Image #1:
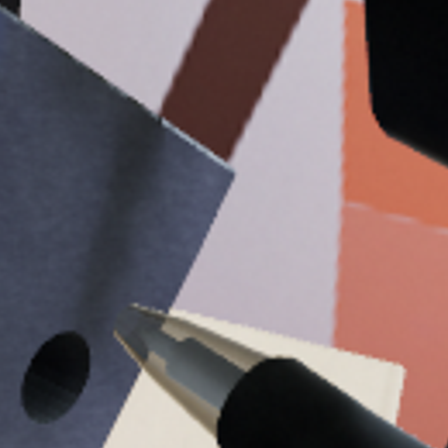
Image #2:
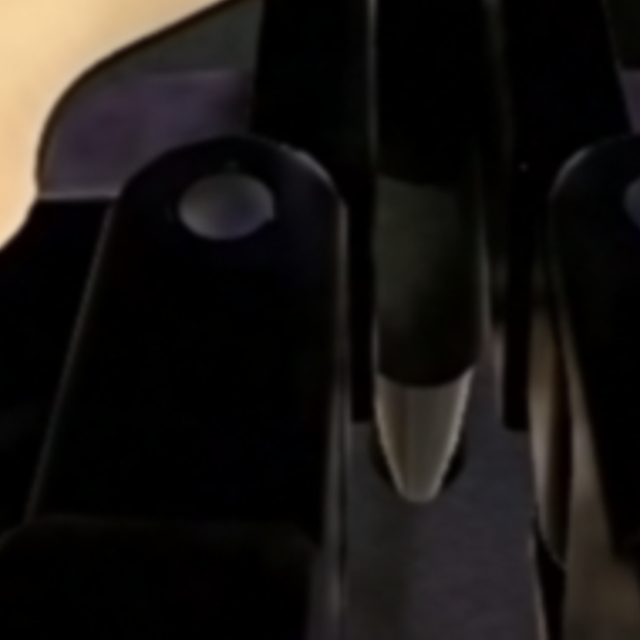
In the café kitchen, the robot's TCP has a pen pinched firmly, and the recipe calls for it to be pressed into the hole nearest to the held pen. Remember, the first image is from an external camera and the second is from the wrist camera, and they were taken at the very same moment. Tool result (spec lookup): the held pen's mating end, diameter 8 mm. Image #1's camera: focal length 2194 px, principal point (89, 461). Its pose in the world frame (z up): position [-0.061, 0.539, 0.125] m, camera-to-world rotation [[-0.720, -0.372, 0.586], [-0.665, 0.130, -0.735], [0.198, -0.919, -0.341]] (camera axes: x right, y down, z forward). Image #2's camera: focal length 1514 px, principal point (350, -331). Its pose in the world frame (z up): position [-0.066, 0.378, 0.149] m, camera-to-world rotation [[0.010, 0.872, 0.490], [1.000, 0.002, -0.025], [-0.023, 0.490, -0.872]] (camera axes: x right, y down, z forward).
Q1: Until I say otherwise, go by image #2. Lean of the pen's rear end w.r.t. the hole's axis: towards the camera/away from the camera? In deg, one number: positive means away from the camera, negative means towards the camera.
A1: 8
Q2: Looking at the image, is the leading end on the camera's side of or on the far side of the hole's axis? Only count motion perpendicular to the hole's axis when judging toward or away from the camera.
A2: Camera's side
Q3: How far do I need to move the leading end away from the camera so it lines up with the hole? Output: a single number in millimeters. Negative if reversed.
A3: 8.4
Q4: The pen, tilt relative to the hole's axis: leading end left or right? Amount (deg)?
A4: 0 degrees
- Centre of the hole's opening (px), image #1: (56, 377)
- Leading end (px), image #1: (126, 320)
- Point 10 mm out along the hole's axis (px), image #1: (130, 414)
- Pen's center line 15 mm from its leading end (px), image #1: (240, 395)
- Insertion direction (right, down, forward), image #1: [-0.72, -0.37, 0.59]
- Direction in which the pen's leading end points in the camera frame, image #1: [-0.69, -0.49, 0.54]
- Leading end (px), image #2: (418, 484)
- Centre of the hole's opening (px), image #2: (417, 445)
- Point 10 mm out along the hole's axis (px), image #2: (418, 379)
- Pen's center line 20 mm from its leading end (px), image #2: (420, 312)
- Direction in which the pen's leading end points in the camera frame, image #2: [0.01, 0.93, 0.37]
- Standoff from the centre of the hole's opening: 7.0 mm
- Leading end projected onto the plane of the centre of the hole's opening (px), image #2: (417, 531)
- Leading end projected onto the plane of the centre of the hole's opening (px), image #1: (74, 296)
